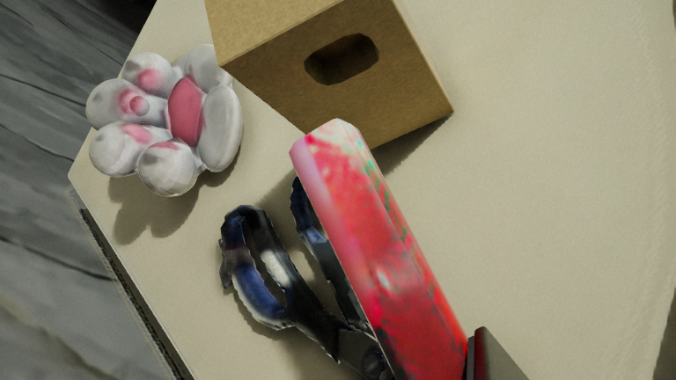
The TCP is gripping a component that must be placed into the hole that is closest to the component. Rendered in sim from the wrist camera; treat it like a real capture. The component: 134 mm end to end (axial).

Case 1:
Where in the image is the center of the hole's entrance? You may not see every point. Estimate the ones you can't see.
(342, 60)
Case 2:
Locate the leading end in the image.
(319, 132)
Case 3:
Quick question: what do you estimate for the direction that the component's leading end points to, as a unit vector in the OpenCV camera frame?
[-0.43, -0.87, 0.25]
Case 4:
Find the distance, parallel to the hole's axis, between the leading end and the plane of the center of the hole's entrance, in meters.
0.021 m
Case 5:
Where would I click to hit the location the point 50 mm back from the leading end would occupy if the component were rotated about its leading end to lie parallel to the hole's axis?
(363, 287)
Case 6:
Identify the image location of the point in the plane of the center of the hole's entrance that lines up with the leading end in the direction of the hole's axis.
(303, 77)
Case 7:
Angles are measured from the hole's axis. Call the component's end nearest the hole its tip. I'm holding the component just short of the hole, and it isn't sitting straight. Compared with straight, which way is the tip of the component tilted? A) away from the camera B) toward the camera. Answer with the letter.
B
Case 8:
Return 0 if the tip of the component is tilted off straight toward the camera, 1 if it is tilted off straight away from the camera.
0
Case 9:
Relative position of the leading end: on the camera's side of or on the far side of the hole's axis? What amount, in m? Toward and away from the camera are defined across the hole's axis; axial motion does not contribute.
Far side, 0.002 m
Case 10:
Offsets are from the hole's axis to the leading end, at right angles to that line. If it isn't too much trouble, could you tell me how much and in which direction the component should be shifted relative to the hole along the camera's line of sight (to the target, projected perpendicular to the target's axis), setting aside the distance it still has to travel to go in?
2 mm toward the camera
